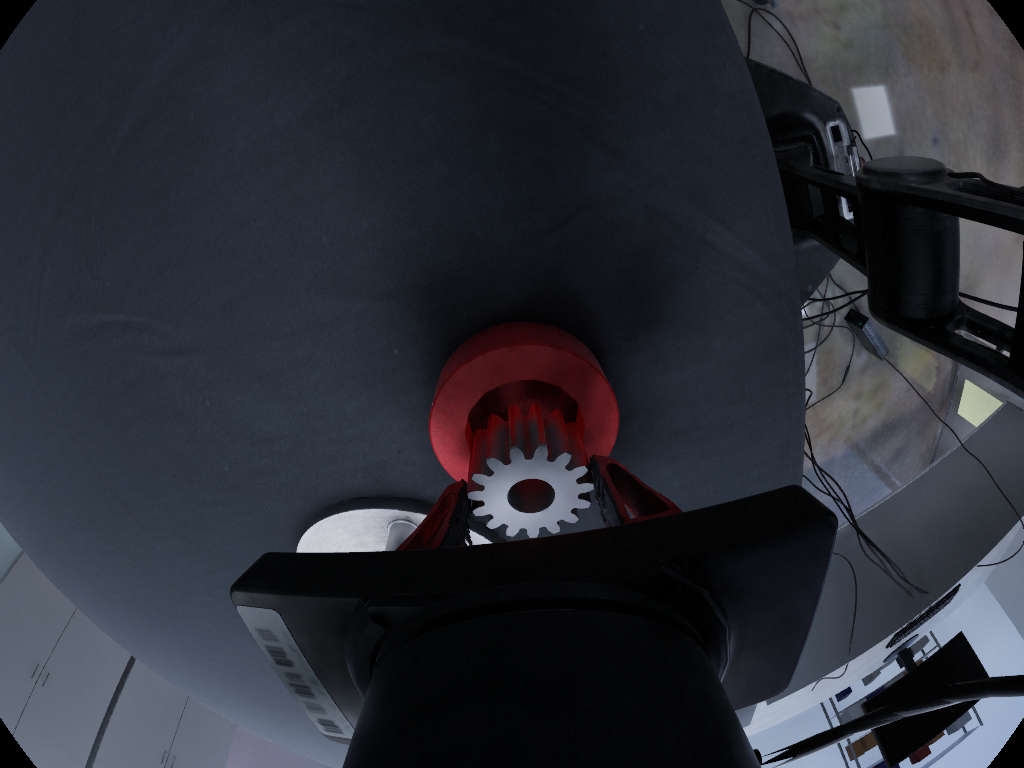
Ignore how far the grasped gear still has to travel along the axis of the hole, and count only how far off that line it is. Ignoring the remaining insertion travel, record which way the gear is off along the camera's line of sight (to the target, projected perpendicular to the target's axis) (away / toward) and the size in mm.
Away, 6.0 mm

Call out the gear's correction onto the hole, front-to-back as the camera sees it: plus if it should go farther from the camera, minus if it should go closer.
-6.0 mm

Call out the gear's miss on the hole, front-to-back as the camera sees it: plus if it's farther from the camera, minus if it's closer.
+6.0 mm
